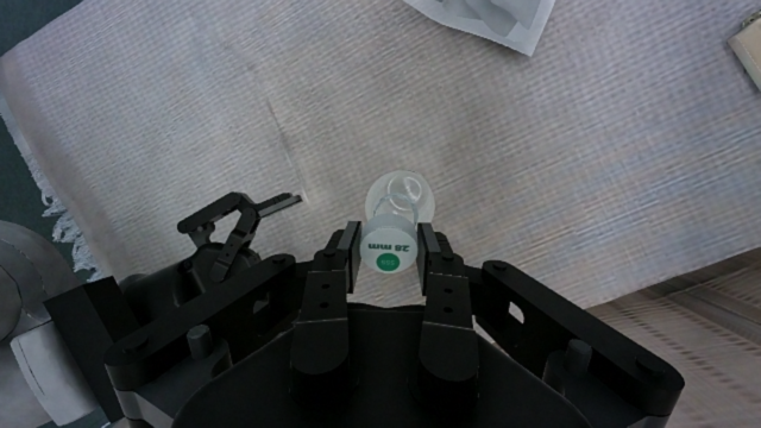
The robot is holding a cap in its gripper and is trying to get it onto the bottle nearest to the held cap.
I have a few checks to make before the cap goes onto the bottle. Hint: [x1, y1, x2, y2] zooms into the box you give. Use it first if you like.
[330, 180, 450, 300]
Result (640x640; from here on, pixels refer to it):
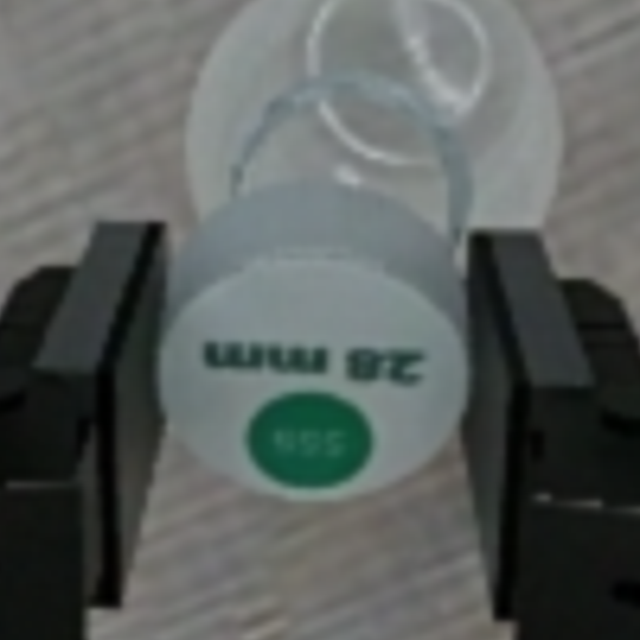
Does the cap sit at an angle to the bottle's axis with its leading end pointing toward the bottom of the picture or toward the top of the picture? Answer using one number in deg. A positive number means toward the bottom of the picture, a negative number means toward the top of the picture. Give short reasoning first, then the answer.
Leading end at [314, 306]
10 mm back along its center line: [313, 364]
If it were straight, that would be at [305, 327]
The difference has a component of 39.3 px toward the bottom of the picture
At about 10.04 px/mm, that's 39.3 / 10.04 = 3.9 mm
Its tail end leans asin(3.9 / 10) = 23° that way, so its leading end points toward the top of the picture
=> -23
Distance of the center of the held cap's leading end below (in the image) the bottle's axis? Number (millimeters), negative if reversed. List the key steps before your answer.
Leading end at [314, 306], bottle at [341, 212]
Gap along the axis ≈ 33.9 mm
Pushed straight on, it lands at [339, 250]
Its miss has a component of 38.8 px toward the bottom of the picture
Scale that way ≈ 7.94 px/mm
Offset = 38.8 / 7.94 = 4.9 mm
=> 4.9
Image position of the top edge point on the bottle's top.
[341, 106]
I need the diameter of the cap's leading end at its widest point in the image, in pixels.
302 px
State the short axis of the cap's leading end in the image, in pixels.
245 px
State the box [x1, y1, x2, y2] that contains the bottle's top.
[236, 106, 448, 314]
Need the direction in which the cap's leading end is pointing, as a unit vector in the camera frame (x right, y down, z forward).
[0.04, -0.51, 0.86]
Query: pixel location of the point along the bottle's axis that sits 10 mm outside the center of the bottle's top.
[335, 224]
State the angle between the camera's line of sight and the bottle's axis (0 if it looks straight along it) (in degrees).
9°
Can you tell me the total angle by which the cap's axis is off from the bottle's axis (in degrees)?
23°
